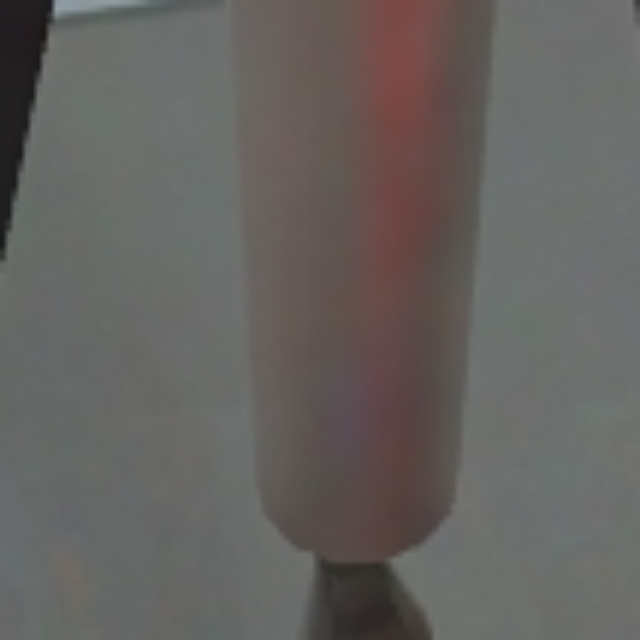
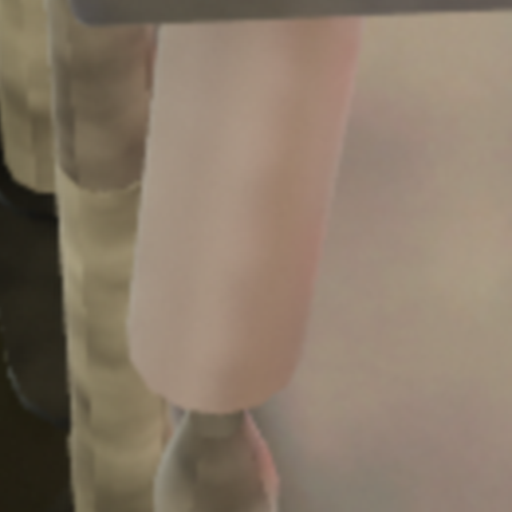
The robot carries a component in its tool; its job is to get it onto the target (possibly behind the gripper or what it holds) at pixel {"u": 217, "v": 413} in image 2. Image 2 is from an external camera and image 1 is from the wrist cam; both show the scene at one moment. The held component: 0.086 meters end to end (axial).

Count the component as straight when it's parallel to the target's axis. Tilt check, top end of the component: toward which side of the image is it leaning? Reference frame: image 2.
Right
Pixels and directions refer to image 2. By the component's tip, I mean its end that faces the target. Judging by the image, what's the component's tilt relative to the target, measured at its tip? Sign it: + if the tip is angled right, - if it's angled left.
-4°
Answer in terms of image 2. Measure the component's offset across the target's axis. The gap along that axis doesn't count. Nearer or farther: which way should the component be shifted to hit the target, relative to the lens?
Nearer
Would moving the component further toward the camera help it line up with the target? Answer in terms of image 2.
Yes
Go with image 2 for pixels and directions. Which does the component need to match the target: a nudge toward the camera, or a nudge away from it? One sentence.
It needs a nudge toward the camera.
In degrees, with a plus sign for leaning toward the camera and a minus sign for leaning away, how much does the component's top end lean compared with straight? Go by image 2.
-6°
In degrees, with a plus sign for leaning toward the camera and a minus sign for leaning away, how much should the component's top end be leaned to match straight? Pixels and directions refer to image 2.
+6°
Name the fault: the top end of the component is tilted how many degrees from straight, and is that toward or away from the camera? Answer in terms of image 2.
6 degrees away from the camera
